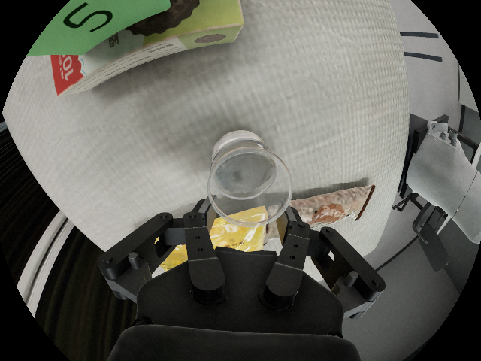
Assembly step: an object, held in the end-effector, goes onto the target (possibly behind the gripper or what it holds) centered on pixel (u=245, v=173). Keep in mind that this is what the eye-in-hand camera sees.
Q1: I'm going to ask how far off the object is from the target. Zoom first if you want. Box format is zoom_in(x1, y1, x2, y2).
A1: zoom_in(180, 90, 330, 240)
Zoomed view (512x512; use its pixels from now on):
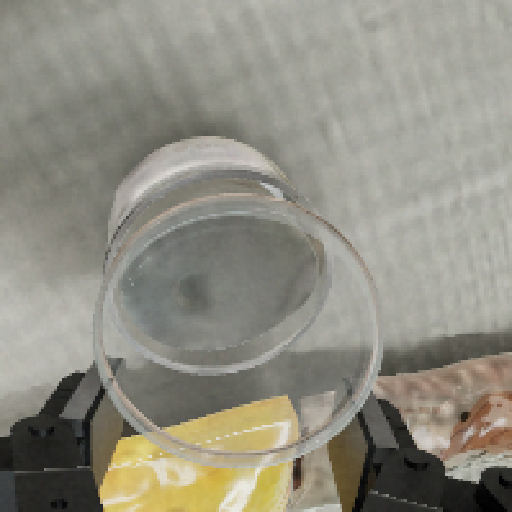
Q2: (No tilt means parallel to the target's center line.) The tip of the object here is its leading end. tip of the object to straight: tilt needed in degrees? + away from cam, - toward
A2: -15°
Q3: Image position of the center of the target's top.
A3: x=222, y=283
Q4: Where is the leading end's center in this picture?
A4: x=238, y=336
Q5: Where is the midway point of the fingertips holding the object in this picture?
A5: x=229, y=407
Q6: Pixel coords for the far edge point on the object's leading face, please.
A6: x=270, y=452
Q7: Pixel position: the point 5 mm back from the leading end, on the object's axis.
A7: x=237, y=346
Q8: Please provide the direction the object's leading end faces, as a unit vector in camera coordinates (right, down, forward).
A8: [0.07, -0.36, 0.93]
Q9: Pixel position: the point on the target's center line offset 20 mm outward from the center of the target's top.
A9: x=237, y=328
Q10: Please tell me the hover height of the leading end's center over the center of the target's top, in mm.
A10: 21.8
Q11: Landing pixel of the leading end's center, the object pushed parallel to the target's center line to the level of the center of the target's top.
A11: x=221, y=286
